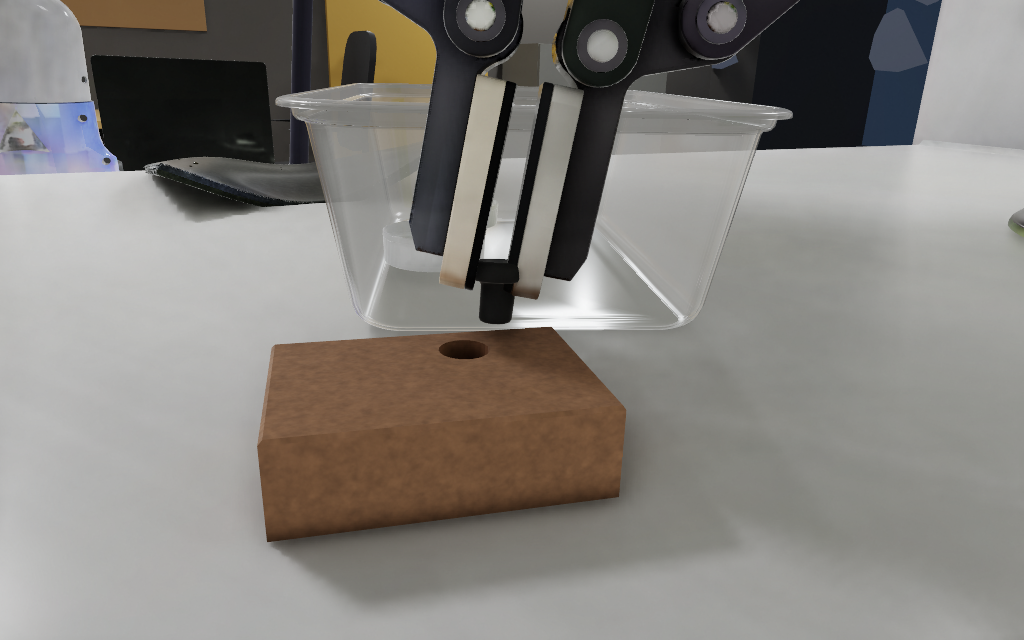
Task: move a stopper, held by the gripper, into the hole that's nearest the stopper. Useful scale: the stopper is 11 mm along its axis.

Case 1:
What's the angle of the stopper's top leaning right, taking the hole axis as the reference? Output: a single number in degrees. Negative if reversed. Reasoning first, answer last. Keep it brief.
Bottom at (494, 322)
10 mm back along its center line: (499, 267)
If it were straight, that would be at (495, 268)
The difference has a component of 4.1 px right
At about 5.65 px/mm, that's 4.1 / 5.65 = 0.7 mm
Its top leans asin(0.7 / 10) = 4° that way, so its bottom points left
Answer: 4

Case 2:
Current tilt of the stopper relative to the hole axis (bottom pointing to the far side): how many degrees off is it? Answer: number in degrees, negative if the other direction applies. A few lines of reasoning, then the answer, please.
Bottom at (494, 322)
10 mm back along its center line: (499, 267)
If it were straight, that would be at (495, 268)
The difference has a component of 2.2 px to the far side
At about 1.49 px/mm, that's 2.2 / 1.49 = 1.5 mm
Its top leans asin(1.5 / 10) = 9° that way, so its bottom points to the near side
Answer: -9

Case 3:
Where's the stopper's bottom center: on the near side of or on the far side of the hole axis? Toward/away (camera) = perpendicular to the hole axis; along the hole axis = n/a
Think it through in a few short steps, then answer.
Bottom at (494, 322), hole at (464, 349)
Gap along the axis ≈ 2.6 mm
Pushed straight in, it lands at (494, 335)
Its miss has a component of 13.7 px to the far side
Scale that way ≈ 2.03 px/mm
Offset = 13.7 / 2.03 = 6.7 mm
Answer: far side

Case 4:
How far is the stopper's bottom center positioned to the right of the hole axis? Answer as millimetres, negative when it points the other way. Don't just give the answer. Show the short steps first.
Bottom at (494, 322), hole at (464, 349)
Gap along the axis ≈ 2.6 mm
Pushed straight in, it lands at (494, 335)
Its miss has a component of 30.0 px right
Scale that way ≈ 5.65 px/mm
Offset = 30.0 / 5.65 = 5.3 mm
Answer: 5.3

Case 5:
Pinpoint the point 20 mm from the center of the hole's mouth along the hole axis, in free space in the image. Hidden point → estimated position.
(464, 235)

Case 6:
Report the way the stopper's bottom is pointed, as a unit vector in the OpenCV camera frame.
[-0.09, 0.98, 0.19]

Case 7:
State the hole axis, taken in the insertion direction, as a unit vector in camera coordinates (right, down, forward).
[-0.03, 0.94, 0.33]
